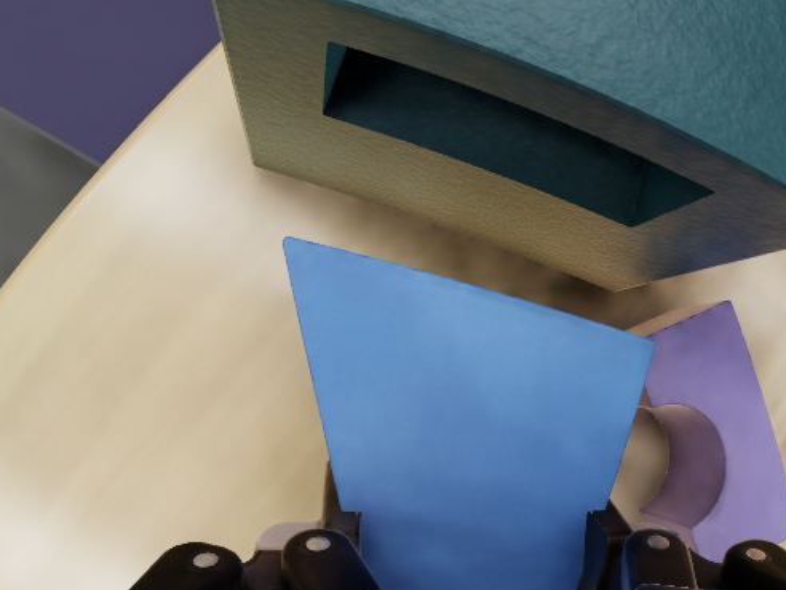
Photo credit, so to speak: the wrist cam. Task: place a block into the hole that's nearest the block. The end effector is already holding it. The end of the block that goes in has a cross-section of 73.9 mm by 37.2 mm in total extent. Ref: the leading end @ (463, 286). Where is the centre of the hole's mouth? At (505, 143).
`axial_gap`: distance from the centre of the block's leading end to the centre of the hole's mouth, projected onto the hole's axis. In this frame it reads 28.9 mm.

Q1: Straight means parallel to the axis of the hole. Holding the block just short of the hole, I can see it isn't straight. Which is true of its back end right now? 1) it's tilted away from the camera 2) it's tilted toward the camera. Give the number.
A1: 1
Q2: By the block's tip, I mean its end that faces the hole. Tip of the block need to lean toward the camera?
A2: No
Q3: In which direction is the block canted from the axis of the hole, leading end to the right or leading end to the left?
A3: Left
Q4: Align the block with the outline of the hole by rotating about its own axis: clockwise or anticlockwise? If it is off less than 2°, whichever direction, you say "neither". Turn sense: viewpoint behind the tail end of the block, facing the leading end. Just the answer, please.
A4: neither
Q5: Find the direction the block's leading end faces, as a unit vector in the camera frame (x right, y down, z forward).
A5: [0.25, -0.95, -0.18]
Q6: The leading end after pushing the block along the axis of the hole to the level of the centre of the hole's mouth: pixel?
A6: (501, 160)
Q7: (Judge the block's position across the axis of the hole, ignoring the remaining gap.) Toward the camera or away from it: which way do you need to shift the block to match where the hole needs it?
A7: Toward
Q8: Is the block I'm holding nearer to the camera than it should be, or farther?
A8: It's farther than it should be.
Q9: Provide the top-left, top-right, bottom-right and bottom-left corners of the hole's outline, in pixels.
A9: (327, 39), (716, 192), (631, 228), (322, 114)
